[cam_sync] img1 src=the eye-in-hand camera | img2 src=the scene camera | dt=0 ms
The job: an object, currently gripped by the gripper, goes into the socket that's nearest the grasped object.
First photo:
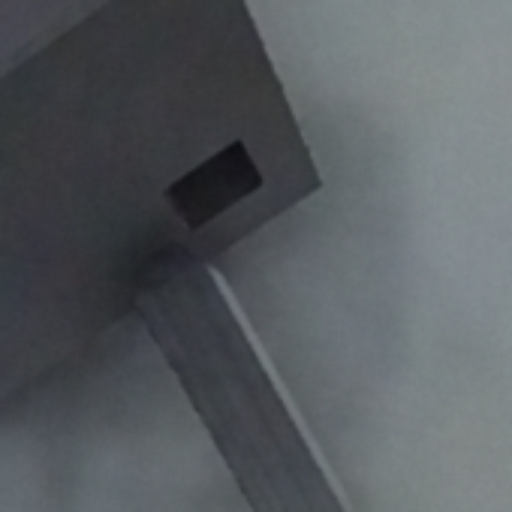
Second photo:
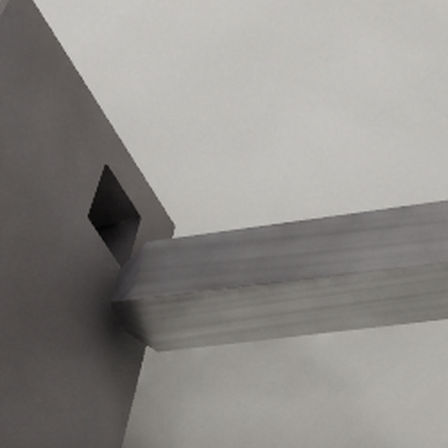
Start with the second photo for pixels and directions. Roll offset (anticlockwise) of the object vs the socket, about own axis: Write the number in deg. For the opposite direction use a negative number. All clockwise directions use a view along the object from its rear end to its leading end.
+3
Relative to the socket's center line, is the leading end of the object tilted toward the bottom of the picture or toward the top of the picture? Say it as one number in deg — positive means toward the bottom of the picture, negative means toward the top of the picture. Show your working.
Leading end at (120, 300)
30 mm back along its center line: (371, 268)
If it were straight, that would be at (359, 238)
The difference has a component of 33.3 px toward the bottom of the picture
At about 9.47 px/mm, that's 33.3 / 9.47 = 3.5 mm
Its rear end leans asin(3.5 / 30) = 7° that way, so its leading end points toward the top of the picture
=> -7
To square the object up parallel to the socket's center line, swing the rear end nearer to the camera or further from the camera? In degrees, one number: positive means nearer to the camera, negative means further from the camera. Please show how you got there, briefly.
If it were straight, the object would be seen about 62° from end-on
It's seen about 67° from end-on
Its rear end leans 67 - 62 = 5° further from the camera, so its leading end points nearer to the camera
=> +5
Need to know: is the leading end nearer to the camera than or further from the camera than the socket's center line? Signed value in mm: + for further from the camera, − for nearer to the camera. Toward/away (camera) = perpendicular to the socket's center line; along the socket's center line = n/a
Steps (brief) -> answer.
The second photo: leading end at (120, 300), socket at (115, 217)
The first photo: leading end at (161, 257), socket at (214, 187)
Let g be the gap along the axis, d the offset away from the second photo's camera, and s the offset downward in the second photo
s ≈ 9.5 mm
In the second photo it looks -1.6 mm out along the axis: 0.88 g + 0.47 d - 0.02 s = -1.6
In the first photo it looks -9.0 mm across the axis (right is positive): 0.79 d - 0.61 s = -9.0
Solving: g = 0.6 mm, d = -4.1 mm
=> -4.1
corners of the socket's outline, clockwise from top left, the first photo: (160, 192), (239, 138), (264, 183), (191, 232)
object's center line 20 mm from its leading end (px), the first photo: (254, 419)
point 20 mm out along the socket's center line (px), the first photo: (308, 353)
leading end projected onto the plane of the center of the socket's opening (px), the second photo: (117, 301)
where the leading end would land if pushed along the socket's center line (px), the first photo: (159, 253)
